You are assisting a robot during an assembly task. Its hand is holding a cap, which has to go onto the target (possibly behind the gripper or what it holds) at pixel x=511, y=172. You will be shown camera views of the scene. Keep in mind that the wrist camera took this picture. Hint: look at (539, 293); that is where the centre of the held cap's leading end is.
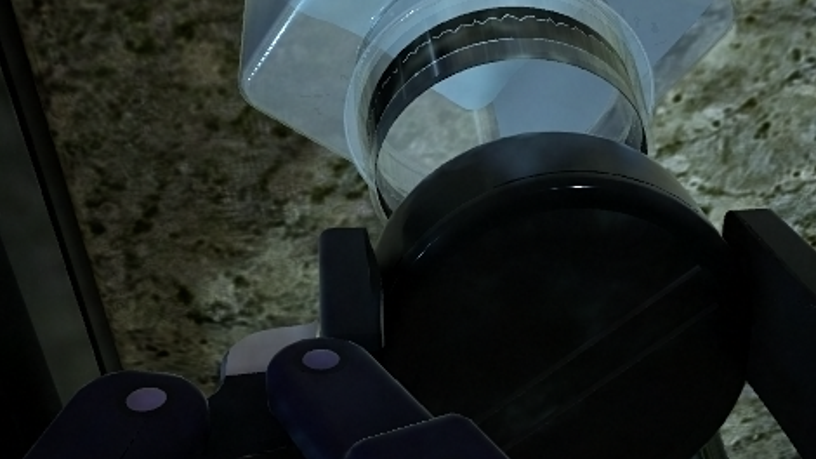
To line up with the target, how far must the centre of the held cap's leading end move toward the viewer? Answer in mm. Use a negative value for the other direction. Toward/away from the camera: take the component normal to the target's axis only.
6

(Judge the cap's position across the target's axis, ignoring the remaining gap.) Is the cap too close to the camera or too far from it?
Too far

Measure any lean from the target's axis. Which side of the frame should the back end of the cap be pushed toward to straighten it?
Left

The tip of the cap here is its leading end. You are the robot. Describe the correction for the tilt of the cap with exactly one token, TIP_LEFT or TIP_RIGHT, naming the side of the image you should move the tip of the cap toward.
TIP_RIGHT

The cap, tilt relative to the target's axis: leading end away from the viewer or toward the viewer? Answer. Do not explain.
Away
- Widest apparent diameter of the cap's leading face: 352 px
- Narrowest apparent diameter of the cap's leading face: 304 px
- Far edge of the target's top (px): (533, 273)
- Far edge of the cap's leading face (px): (574, 432)
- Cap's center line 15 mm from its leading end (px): (558, 343)
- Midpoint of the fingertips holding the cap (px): (542, 271)
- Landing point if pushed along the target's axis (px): (518, 198)
